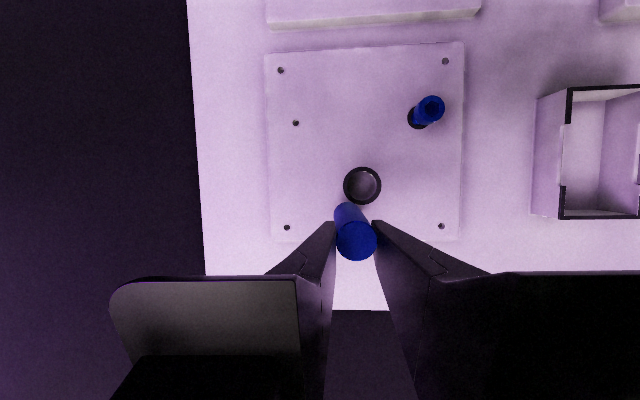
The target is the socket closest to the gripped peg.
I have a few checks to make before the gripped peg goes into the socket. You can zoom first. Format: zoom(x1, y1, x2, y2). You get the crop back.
zoom(280, 160, 410, 290)
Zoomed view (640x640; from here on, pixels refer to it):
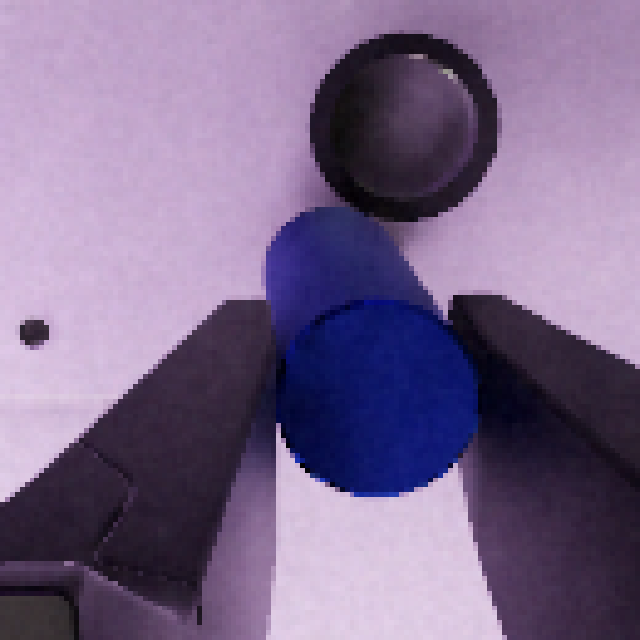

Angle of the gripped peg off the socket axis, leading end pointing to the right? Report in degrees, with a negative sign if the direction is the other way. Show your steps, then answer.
Leading end at (331, 272)
30 mm back along its center line: (354, 338)
If it were straight, that would be at (344, 324)
The difference has a component of 11.1 px to the right
At about 10.82 px/mm, that's 11.1 / 10.82 = 1.0 mm
Its tail end leans asin(1.0 / 30) = 2° that way, so its leading end points to the left
Final answer: -2

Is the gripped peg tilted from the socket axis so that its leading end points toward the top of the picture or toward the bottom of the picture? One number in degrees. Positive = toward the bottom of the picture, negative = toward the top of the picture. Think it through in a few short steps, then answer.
Leading end at (331, 272)
30 mm back along its center line: (354, 338)
If it were straight, that would be at (344, 324)
The difference has a component of 13.5 px toward the bottom of the picture
At about 10.58 px/mm, that's 13.5 / 10.58 = 1.3 mm
Its tail end leans asin(1.3 / 30) = 2° that way, so its leading end points toward the top of the picture
Final answer: -2

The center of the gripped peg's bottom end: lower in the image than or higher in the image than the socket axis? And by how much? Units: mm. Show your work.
Leading end at (331, 272), socket at (404, 127)
Gap along the axis ≈ 2.8 mm
Pushed straight in, it lands at (330, 269)
Its miss has a component of 141.8 px toward the bottom of the picture
Scale that way ≈ 8.37 px/mm
Offset = 141.8 / 8.37 = 16.9 mm
Final answer: 16.9 mm lower
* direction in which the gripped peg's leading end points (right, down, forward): [0.04, -0.14, 0.99]
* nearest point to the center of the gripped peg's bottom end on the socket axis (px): (406, 128)
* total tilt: 3 degrees
